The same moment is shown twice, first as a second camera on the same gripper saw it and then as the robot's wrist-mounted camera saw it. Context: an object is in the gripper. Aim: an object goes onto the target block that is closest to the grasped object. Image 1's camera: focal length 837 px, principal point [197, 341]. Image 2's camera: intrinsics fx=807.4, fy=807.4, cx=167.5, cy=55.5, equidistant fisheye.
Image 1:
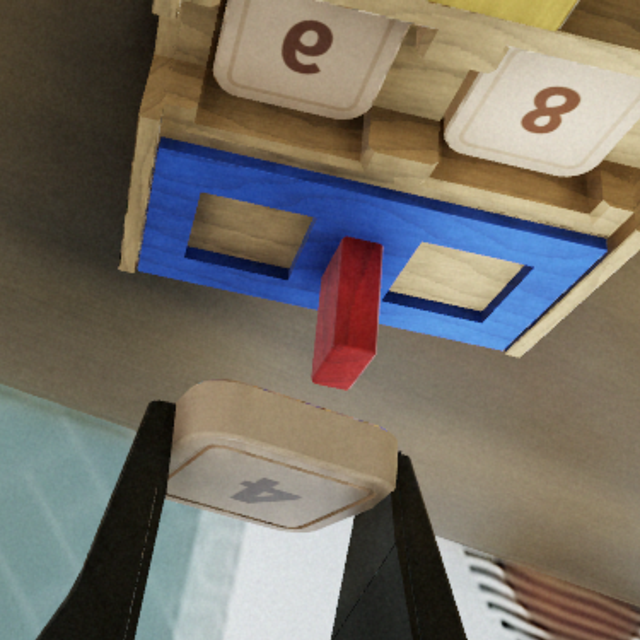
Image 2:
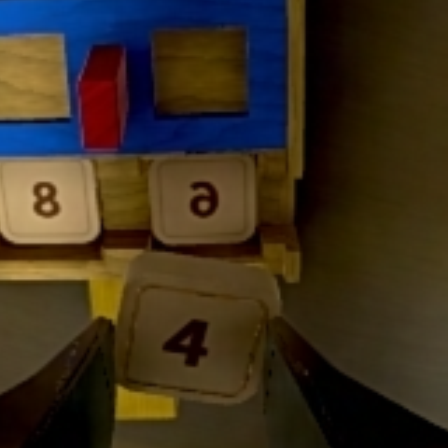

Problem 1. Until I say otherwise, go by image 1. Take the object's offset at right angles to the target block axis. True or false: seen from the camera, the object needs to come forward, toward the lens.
True

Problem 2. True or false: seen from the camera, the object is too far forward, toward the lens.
False

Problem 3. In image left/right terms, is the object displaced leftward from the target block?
No

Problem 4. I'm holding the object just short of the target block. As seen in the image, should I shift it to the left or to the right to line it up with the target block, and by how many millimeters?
To the left, 1.3 mm

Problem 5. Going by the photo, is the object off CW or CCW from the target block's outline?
It's off 13.0° CW.

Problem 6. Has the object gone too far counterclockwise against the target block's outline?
No

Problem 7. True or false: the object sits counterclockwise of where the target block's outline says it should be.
False.

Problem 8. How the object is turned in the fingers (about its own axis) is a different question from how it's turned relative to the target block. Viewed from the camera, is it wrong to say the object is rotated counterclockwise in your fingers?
Yes

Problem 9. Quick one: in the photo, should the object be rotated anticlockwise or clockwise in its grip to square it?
It should be rotated anticlockwise in its grip.
